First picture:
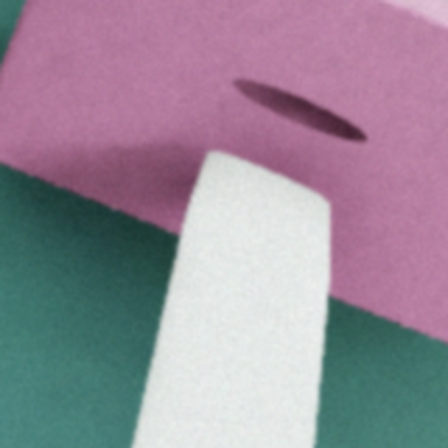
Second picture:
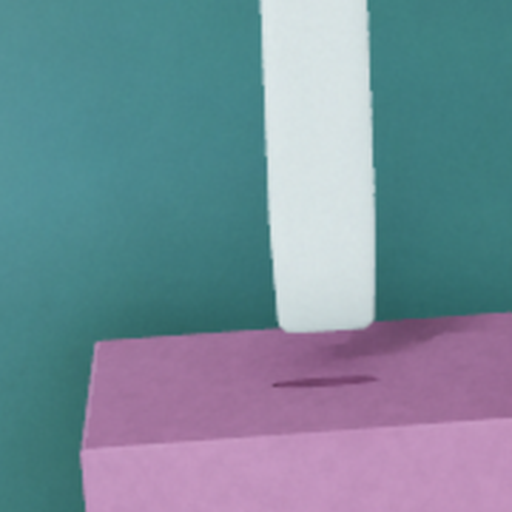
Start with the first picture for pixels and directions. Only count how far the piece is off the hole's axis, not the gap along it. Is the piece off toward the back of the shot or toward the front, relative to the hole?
Toward the back
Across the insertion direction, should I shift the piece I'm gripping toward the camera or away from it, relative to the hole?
I should shift it toward the camera.
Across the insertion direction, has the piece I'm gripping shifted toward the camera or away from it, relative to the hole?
It has shifted away from the camera.
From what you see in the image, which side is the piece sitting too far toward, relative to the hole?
The left
